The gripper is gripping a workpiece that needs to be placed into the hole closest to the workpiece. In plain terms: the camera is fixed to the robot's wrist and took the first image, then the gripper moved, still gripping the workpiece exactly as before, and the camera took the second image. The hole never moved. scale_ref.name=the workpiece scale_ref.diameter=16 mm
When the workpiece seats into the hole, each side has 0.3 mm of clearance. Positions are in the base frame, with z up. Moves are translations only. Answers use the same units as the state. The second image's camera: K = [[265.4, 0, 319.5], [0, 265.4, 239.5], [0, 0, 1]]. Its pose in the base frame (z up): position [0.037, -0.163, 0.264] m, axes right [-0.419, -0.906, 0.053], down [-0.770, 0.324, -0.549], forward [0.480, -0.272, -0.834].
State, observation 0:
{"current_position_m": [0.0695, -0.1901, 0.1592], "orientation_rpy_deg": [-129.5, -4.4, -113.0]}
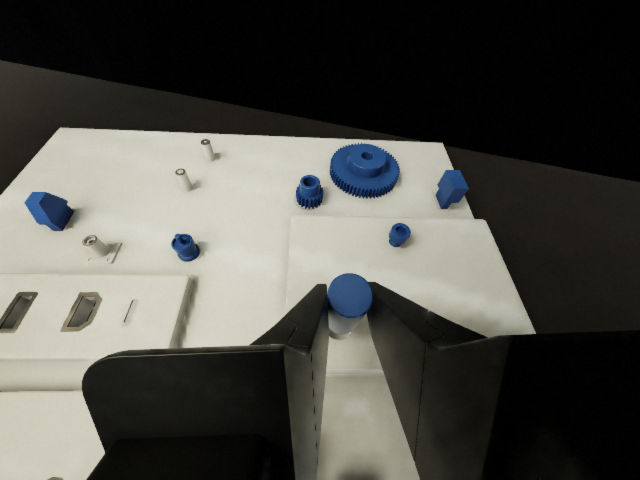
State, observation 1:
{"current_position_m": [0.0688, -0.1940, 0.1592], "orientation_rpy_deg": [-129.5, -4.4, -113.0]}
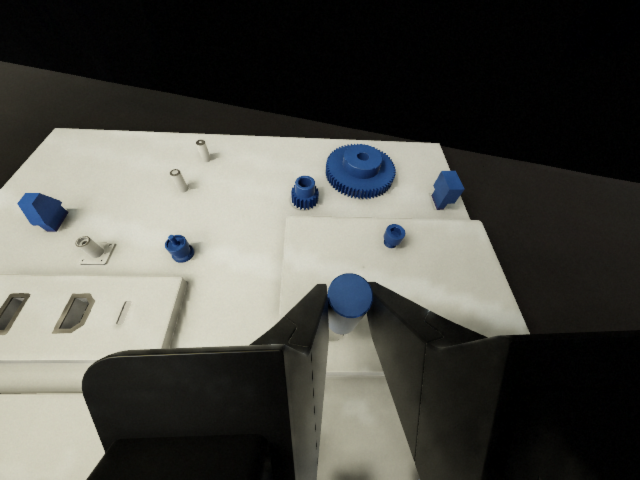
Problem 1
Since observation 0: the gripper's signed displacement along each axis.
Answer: [-0.0007, -0.0039, 0.0000]
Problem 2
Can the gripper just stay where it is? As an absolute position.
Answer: [0.0688, -0.1940, 0.1592]
